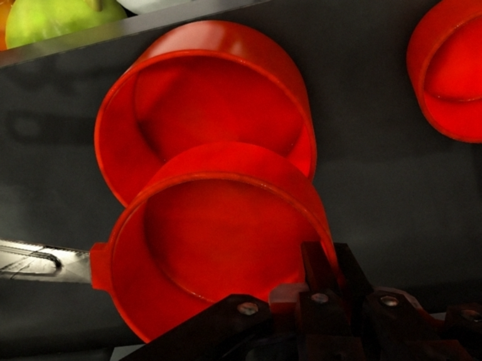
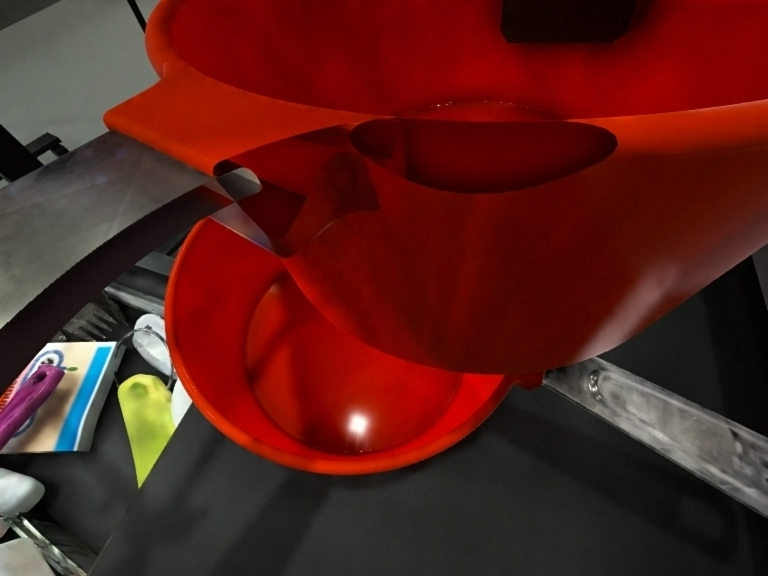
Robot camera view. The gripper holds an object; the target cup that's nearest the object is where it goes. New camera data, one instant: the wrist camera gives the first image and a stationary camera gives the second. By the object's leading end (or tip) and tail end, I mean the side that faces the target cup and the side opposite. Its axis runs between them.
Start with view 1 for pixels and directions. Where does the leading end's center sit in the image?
(231, 229)

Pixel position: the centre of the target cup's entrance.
(203, 158)

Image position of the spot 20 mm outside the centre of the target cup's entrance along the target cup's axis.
(195, 187)

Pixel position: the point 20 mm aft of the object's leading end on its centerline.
(225, 257)

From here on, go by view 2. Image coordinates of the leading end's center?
(464, 199)

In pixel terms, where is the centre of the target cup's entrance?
(356, 269)

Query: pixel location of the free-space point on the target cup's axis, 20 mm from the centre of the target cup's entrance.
(354, 214)

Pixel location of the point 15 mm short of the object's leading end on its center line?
(474, 122)

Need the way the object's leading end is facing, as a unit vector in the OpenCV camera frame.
[0.10, 0.57, 0.82]

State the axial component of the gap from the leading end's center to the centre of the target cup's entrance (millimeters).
23.1 mm

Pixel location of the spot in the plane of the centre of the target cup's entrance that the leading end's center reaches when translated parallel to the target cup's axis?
(439, 265)

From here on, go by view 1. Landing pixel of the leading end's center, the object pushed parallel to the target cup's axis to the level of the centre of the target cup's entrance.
(237, 194)

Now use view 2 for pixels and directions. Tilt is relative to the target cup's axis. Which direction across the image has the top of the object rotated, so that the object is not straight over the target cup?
Left

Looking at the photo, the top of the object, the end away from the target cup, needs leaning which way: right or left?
right

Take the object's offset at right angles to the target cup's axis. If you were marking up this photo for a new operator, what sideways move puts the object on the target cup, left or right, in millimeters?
Left, 20.4 mm

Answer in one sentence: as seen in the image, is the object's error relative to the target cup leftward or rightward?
Its error is rightward.

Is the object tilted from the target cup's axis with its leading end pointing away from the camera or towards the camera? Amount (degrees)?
towards, 4°

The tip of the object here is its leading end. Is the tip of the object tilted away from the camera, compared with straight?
No

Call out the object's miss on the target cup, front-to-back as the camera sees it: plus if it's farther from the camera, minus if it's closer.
+5.6 mm

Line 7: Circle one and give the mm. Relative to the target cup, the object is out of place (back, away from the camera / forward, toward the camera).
Back, away from the camera, 5.6 mm
